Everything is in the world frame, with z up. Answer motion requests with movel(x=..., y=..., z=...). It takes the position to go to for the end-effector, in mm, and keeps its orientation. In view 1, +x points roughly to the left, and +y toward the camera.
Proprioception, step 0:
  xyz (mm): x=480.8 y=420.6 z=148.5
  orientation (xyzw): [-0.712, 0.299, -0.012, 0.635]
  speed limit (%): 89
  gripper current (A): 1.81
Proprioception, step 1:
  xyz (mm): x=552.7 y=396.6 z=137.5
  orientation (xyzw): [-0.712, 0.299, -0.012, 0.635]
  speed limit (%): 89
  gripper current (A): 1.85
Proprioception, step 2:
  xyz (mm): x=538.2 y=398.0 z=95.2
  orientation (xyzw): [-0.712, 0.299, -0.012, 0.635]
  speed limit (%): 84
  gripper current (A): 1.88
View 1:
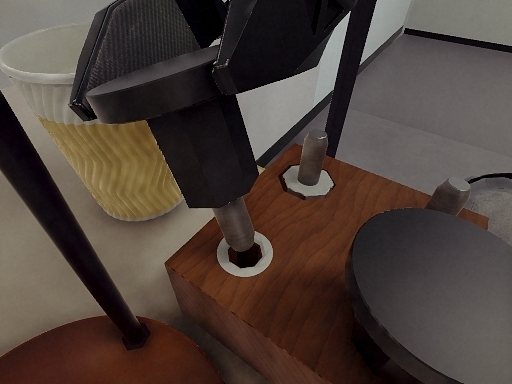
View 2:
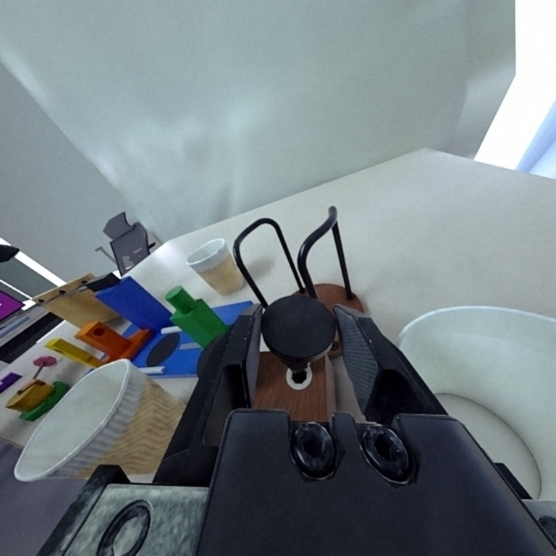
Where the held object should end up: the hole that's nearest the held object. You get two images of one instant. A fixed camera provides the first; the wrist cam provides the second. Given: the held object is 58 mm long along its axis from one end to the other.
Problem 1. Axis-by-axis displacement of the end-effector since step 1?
x=-14.5 y=1.4 z=-42.3
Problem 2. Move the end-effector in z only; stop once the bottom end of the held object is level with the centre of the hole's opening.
movel(x=538.2, y=398.0, z=88.4)
